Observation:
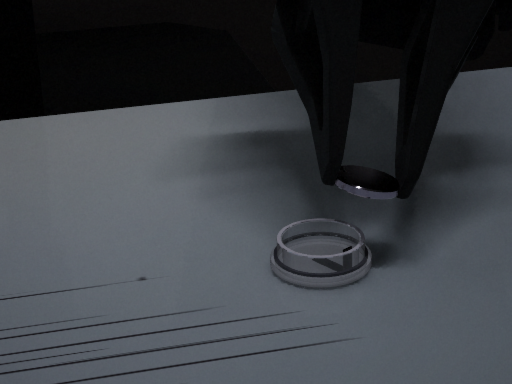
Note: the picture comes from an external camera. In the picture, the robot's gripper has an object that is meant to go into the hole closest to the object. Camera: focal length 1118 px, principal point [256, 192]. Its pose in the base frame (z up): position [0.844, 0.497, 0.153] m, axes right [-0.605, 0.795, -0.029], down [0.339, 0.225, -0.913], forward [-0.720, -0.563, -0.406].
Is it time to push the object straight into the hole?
No. Swing the object's tail end 11.8 degrees left and 4.4 degrees toward the camera, pivoting on its bottom. Shift the object 12.6 mm left and 4.8 mm toward the camera. Then guide it straight in.

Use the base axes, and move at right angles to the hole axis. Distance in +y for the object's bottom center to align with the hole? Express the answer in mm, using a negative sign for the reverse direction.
-8.0

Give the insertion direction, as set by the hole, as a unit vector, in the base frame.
[0.00, 0.00, -1.00]

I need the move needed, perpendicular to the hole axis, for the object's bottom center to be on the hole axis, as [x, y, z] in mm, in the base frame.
[10.9, -8.0, 0.0]

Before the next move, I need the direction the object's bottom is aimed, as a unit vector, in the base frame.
[0.18, -0.13, -0.98]

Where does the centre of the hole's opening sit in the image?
[320, 237]

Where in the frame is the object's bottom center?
[364, 187]

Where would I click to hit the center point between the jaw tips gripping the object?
[369, 182]

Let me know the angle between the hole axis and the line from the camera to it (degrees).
63.7 degrees

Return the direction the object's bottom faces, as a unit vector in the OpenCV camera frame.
[-0.18, 0.92, 0.34]

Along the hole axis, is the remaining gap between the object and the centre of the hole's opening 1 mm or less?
No

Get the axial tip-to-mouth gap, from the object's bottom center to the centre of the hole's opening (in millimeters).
13.6 mm

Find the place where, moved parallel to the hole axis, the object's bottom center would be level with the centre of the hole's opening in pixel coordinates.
[364, 230]
